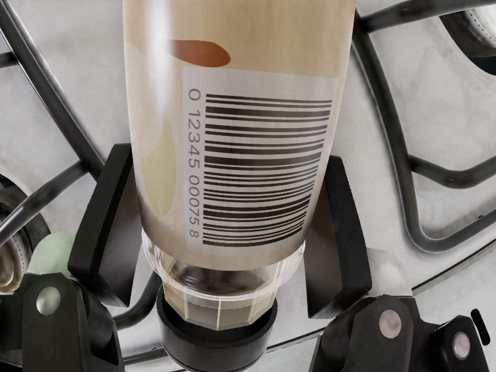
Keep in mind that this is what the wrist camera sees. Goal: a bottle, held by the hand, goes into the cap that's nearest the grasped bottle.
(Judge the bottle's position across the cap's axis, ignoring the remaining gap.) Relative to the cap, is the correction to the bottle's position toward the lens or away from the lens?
Away from the lens

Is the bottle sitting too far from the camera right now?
No

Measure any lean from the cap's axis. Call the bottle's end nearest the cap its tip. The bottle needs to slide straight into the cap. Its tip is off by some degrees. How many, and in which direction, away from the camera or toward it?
9 degrees, away from the camera.

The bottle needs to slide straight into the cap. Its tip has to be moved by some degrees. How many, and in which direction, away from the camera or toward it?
9 degrees, toward the camera.
